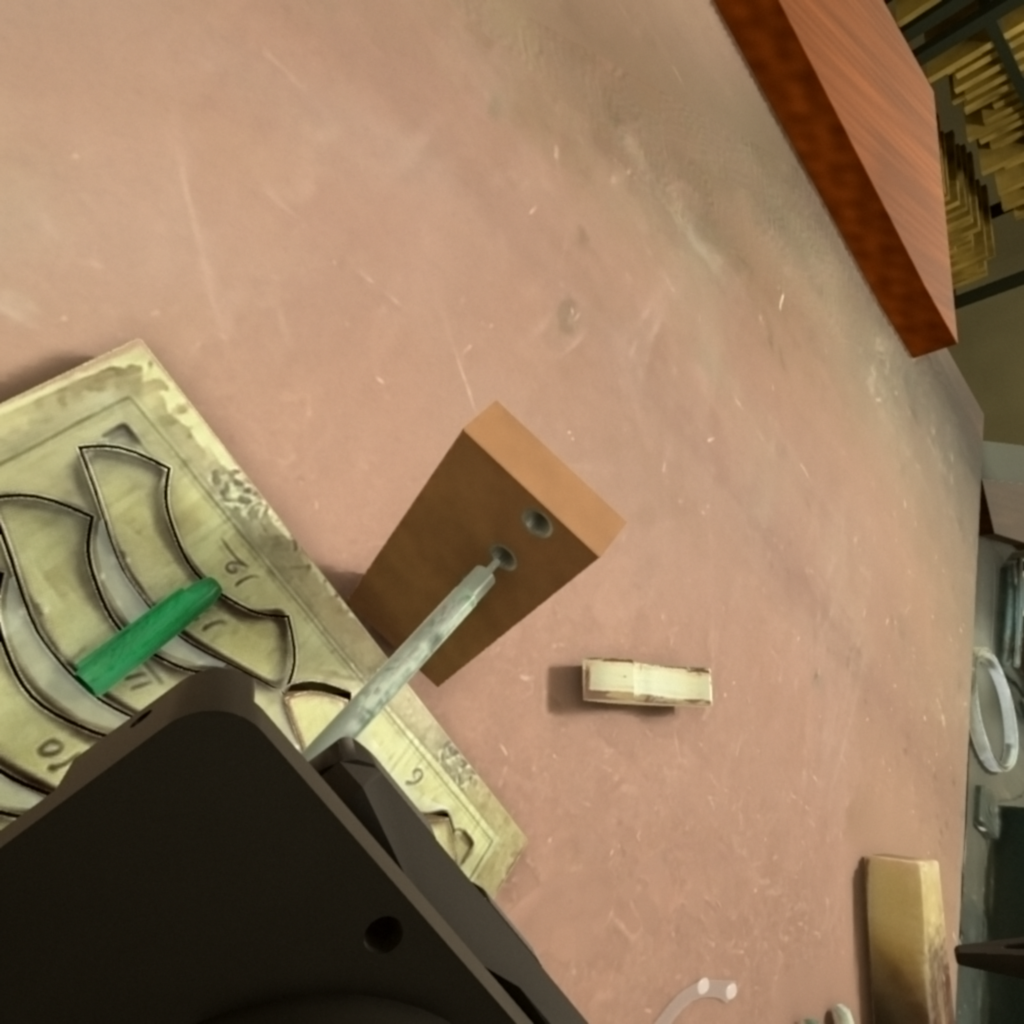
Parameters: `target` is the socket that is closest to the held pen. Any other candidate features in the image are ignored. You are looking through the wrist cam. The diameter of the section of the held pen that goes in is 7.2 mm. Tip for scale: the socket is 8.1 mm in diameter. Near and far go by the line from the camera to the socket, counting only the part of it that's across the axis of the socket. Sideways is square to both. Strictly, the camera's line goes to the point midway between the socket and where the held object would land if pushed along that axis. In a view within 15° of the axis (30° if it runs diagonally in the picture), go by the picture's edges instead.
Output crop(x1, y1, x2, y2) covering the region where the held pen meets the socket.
crop(410, 530, 530, 650)
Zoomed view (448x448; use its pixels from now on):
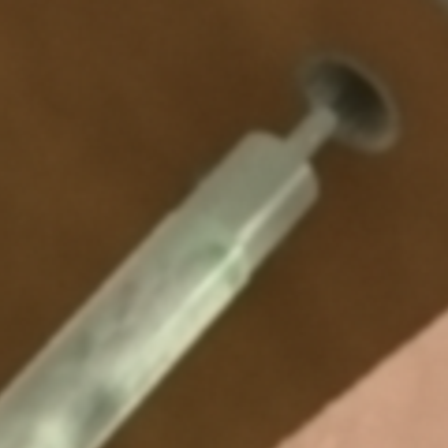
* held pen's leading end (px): (330, 112)
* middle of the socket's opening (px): (346, 101)
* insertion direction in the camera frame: [0.53, -0.56, 0.64]
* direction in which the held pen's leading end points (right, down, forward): [0.55, -0.57, 0.61]
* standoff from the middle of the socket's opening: 1.5 mm
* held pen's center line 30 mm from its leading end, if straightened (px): (106, 361)
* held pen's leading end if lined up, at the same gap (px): (336, 113)
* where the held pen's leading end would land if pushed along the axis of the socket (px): (340, 101)
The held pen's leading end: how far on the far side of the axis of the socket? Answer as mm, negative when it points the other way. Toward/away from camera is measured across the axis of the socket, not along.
+0.5
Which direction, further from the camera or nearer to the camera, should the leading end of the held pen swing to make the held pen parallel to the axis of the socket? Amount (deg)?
further, 2 degrees
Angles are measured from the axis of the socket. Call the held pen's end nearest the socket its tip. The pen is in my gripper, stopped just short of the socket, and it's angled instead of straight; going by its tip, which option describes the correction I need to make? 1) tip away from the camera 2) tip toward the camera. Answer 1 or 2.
1
